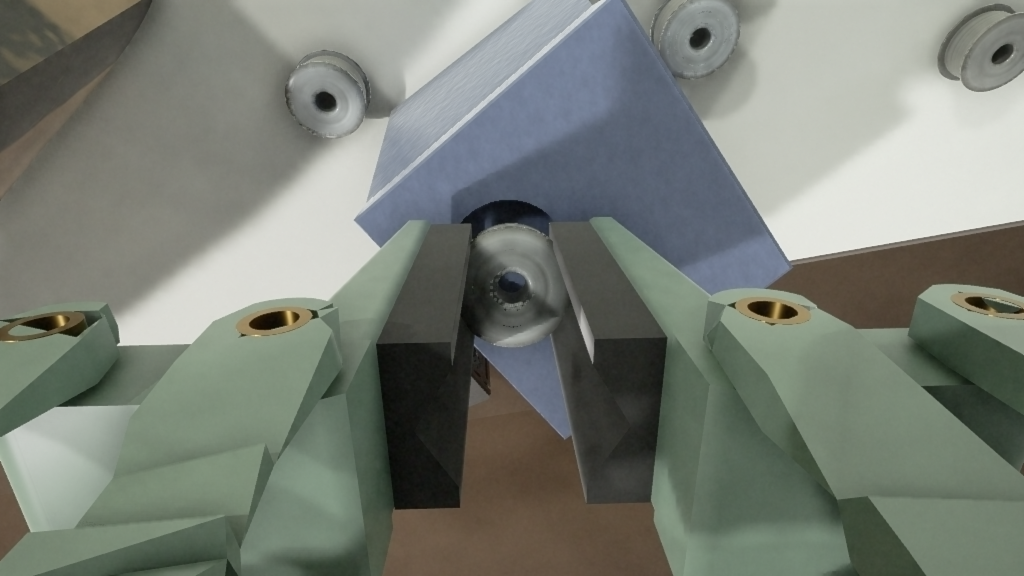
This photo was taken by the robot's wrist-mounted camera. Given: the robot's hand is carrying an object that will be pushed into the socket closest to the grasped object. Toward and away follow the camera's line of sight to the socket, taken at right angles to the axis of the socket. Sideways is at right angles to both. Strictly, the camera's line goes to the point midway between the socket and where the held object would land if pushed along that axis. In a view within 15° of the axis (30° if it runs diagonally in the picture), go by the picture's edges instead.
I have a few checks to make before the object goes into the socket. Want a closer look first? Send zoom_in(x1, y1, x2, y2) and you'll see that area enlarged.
zoom_in(400, 110, 620, 330)
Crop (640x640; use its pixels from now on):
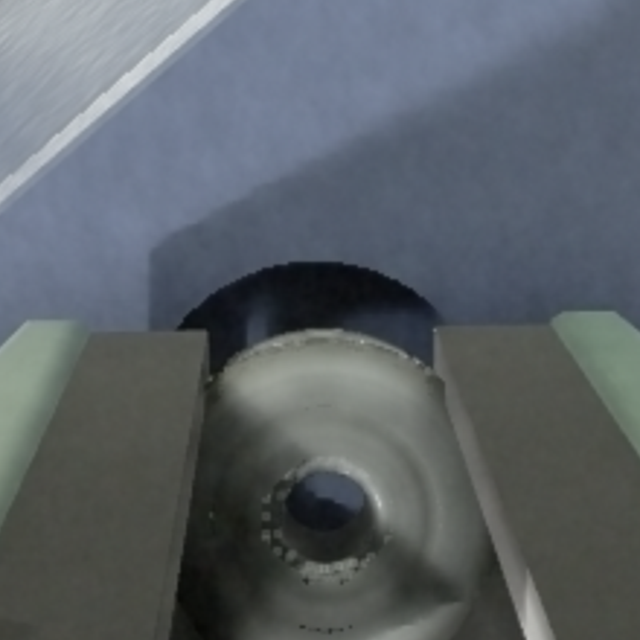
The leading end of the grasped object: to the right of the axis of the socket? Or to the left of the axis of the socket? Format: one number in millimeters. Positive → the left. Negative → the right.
1
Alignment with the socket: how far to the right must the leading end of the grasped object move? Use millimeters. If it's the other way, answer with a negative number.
1
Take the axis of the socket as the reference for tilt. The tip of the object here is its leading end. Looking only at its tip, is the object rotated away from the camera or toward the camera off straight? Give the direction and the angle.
Away from the camera, 11°
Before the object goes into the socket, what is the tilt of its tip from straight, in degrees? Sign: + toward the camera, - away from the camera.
-11°
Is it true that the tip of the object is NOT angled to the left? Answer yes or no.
yes
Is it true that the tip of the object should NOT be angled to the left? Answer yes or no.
no
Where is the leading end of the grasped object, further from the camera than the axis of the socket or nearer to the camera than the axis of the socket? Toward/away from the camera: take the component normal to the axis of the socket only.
Further
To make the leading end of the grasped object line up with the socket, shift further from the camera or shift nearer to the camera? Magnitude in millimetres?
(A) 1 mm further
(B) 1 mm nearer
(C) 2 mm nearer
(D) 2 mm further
C
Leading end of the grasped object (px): (323, 489)
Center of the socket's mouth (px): (313, 433)
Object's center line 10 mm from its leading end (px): (326, 514)
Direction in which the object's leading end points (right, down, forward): [-0.02, -0.17, 0.98]
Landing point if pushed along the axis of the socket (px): (312, 458)
